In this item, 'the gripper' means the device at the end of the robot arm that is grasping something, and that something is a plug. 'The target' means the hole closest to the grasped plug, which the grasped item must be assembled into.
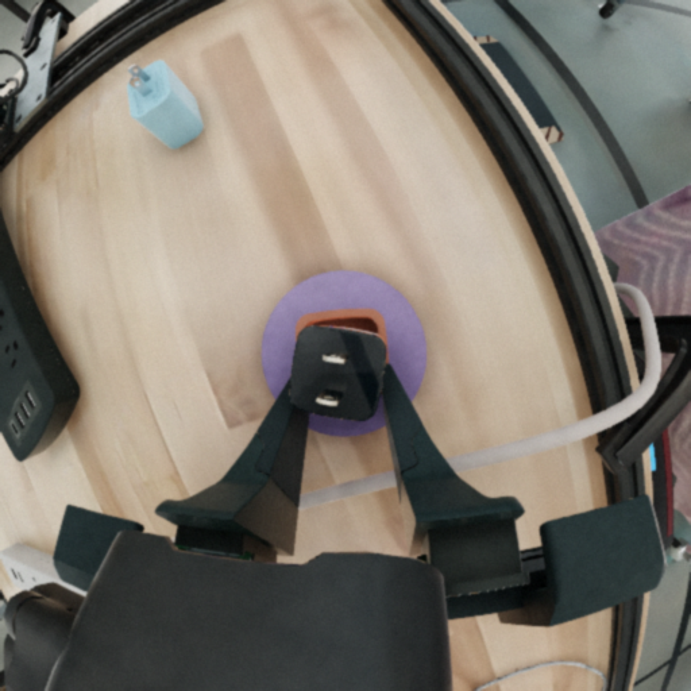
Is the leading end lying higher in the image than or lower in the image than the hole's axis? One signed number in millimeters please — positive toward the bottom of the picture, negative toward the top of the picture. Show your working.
Leading end at (347, 362), hole at (341, 354)
Gap along the axis ≈ 3.2 mm
Pushed straight in, it lands at (348, 362)
Its miss has a component of 7.4 px toward the bottom of the picture
Scale that way ≈ 2.22 px/mm
Offset = 7.4 / 2.22 = 3.3 mm
So: 3.3
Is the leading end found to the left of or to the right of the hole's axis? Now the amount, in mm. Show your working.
Leading end at (347, 362), hole at (341, 354)
Gap along the axis ≈ 3.2 mm
Pushed straight in, it lands at (348, 362)
Its miss has a component of 6.3 px to the right
Scale that way ≈ 2.21 px/mm
Offset = 6.3 / 2.21 = 2.9 mm
So: Right, 2.9 mm
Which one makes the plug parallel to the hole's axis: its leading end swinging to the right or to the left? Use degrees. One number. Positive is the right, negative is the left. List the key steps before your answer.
Leading end at (347, 362)
50 mm back along its center line: (331, 379)
If it were straight, that would be at (331, 376)
The difference has a component of 0.5 px to the right
At about 3.3 px/mm, that's 0.5 / 3.3 = 0.2 mm
Its rear end leans asin(0.2 / 50) = 0° that way
So: 0
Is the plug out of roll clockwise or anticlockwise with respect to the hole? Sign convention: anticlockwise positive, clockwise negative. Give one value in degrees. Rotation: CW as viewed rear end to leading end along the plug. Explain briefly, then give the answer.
Across its leading end, its midline runs from (312, 356) to (382, 368)
Matched to the hole, that would run from (312, 364) to (382, 360)
So it's rolled about 14° clockwise
So: -14
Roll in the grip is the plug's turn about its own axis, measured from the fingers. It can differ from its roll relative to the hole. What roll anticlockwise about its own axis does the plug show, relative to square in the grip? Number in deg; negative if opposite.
-14
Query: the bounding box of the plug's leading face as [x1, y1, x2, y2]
[307, 322, 388, 402]
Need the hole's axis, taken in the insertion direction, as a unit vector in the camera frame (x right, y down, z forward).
[0.10, -0.03, 0.99]
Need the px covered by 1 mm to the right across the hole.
2.2
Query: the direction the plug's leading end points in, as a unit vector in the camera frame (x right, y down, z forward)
[0.10, -0.05, 0.99]
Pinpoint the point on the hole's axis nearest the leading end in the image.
(340, 355)
